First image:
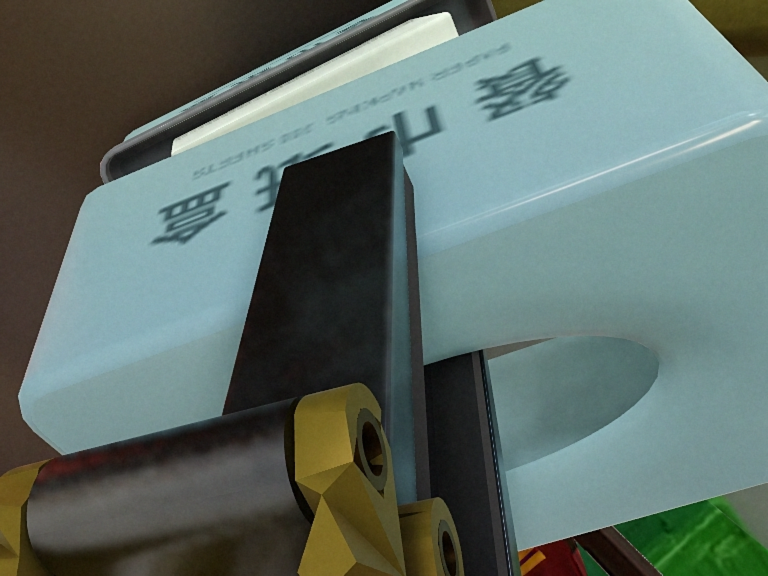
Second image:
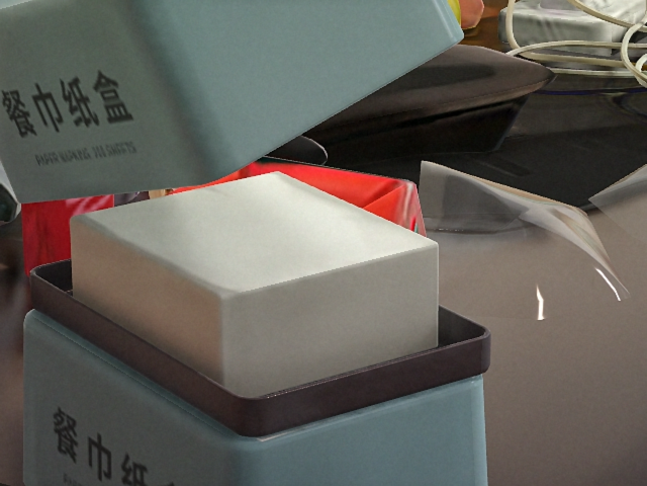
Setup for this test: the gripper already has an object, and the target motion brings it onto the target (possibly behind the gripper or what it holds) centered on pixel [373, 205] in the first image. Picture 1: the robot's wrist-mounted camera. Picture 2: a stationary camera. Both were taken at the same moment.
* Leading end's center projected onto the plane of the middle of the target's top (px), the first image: (381, 223)
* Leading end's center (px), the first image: (417, 251)
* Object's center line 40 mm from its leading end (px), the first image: (436, 346)
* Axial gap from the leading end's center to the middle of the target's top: 40.3 mm
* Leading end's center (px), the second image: (231, 123)
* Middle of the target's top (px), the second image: (251, 228)
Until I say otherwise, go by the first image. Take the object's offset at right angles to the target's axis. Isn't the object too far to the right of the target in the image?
Yes
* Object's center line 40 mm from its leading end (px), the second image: (183, 19)
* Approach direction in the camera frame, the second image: [0.01, 0.94, 0.34]
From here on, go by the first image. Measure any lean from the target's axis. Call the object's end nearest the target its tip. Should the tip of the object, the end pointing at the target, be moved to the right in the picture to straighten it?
No
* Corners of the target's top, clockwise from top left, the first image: (168, 152), (450, 9), (542, 249), (303, 383)
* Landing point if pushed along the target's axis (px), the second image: (234, 232)
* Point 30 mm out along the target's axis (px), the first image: (397, 223)
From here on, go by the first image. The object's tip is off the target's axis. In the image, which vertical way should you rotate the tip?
Down
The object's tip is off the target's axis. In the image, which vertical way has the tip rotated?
Up
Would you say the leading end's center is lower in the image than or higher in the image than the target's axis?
Lower
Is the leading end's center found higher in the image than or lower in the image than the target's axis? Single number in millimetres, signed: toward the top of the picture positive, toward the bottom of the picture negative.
-6.5
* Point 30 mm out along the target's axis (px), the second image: (249, 147)
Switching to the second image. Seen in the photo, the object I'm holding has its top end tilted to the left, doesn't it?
Yes
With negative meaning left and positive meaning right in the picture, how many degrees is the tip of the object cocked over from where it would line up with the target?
24°
